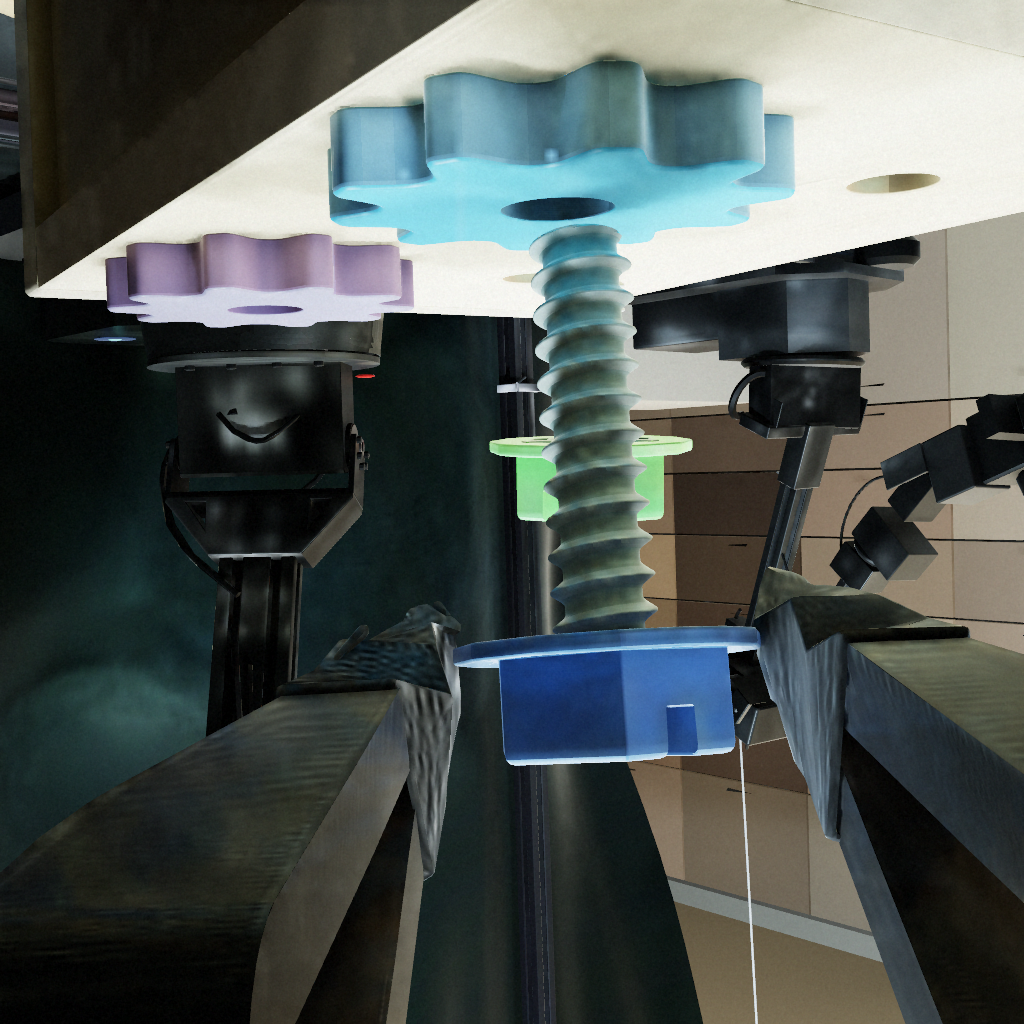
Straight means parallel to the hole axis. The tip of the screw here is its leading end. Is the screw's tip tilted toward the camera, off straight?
No.
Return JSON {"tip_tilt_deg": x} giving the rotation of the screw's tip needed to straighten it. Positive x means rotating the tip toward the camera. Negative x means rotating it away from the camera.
{"tip_tilt_deg": 11}
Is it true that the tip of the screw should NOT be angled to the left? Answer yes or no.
yes
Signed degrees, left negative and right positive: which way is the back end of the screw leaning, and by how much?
+2°
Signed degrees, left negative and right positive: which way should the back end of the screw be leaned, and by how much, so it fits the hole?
-2°
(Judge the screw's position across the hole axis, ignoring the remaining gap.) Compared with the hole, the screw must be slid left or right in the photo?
Left
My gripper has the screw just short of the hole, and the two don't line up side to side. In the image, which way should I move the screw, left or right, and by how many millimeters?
Left, 1.8 mm
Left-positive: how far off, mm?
-1.8 mm
